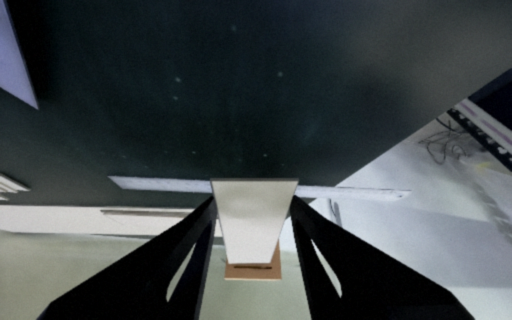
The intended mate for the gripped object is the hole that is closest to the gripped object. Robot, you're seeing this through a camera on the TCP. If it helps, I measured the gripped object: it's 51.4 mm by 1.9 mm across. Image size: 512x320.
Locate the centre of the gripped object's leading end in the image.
(249, 262)

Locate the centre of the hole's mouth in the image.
(253, 267)

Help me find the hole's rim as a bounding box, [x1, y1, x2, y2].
[234, 265, 271, 268]

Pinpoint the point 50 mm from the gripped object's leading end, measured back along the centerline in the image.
(250, 248)

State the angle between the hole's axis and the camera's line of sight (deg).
7°

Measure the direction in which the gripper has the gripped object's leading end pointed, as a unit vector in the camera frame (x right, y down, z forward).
[-0.05, 0.72, 0.69]

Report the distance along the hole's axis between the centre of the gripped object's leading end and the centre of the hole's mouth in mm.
Unclear from nearly end-on: about 8 to 36 mm. A side view would settle it.

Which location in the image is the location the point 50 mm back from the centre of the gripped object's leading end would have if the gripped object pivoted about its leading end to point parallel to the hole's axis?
(253, 256)

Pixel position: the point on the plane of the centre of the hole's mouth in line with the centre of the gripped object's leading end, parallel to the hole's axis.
(247, 265)

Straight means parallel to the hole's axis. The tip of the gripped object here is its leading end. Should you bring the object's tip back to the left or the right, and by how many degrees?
The left, 4°

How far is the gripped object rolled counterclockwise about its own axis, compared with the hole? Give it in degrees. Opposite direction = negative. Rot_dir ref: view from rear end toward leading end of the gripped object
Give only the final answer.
1

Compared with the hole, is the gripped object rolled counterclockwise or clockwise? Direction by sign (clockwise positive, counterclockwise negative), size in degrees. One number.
-1

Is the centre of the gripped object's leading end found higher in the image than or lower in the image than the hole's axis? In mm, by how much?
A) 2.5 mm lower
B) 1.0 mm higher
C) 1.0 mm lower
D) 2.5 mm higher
D

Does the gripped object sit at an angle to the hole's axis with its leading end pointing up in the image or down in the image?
down

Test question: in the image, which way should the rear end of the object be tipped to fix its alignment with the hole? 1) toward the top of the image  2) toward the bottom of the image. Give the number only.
2

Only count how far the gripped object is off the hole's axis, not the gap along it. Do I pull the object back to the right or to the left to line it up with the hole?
right

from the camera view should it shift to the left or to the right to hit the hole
to the right
